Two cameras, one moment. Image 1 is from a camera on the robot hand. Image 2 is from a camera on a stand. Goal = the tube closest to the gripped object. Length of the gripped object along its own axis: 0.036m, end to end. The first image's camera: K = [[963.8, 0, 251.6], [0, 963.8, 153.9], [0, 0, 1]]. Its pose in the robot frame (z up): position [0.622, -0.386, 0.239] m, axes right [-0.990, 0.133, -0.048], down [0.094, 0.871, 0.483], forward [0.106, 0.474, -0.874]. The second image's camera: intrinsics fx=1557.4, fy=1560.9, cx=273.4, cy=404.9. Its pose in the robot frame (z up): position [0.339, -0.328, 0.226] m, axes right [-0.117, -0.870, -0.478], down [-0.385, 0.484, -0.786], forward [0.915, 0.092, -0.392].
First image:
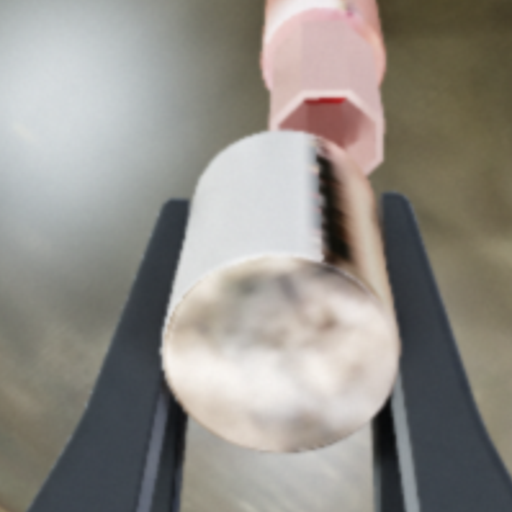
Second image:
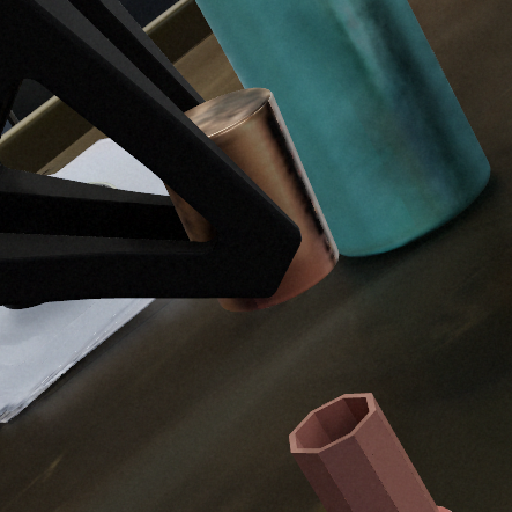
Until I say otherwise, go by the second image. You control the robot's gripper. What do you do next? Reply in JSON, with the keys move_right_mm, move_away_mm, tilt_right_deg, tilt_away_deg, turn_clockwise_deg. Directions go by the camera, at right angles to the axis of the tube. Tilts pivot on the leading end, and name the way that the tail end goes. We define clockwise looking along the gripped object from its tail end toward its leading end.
{"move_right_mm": -5.6, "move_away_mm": -5.8, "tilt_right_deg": -6, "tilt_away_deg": 2, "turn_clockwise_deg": 0}
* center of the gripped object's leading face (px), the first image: (283, 213)
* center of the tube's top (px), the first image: (326, 141)
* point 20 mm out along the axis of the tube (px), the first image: (328, 203)
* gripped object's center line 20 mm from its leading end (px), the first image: (282, 285)
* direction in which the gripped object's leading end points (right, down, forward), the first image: [0.04, -0.39, 0.92]
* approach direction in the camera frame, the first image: [0.05, -0.48, 0.87]
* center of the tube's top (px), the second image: (331, 422)
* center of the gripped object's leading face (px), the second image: (279, 279)
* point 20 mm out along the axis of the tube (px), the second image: (284, 343)
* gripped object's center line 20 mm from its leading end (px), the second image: (240, 190)
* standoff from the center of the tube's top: 30.2 mm
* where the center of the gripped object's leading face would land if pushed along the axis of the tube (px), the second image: (349, 398)
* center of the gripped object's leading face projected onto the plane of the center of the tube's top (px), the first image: (287, 117)
